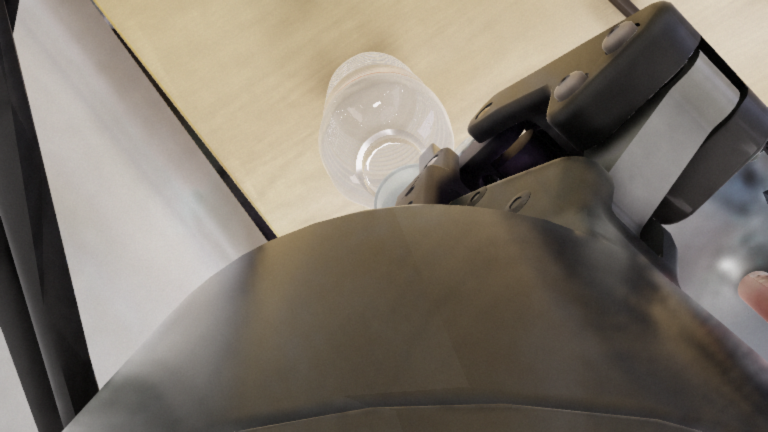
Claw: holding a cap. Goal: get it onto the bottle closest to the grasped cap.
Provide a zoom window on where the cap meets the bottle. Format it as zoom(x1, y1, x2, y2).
zoom(320, 90, 500, 270)
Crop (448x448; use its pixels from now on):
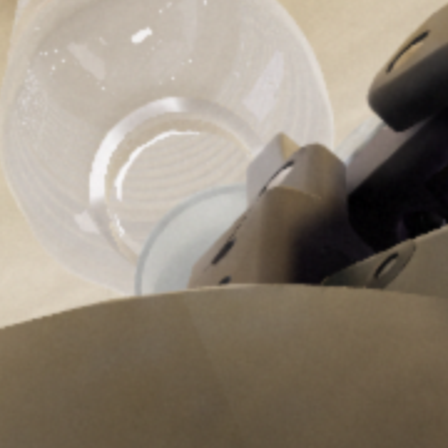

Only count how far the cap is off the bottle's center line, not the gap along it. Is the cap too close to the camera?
No.

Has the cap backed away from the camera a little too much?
Yes

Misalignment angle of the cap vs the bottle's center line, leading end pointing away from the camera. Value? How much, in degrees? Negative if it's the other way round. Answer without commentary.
-3
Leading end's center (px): [237, 279]
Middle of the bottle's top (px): [184, 195]
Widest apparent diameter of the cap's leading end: 207 px
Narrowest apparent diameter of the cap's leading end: 187 px
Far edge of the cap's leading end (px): [265, 366]
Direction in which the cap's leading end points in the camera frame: [-0.09, -0.42, 0.90]
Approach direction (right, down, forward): [-0.07, -0.37, 0.93]
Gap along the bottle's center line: 34.9 mm
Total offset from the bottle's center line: 4.8 mm
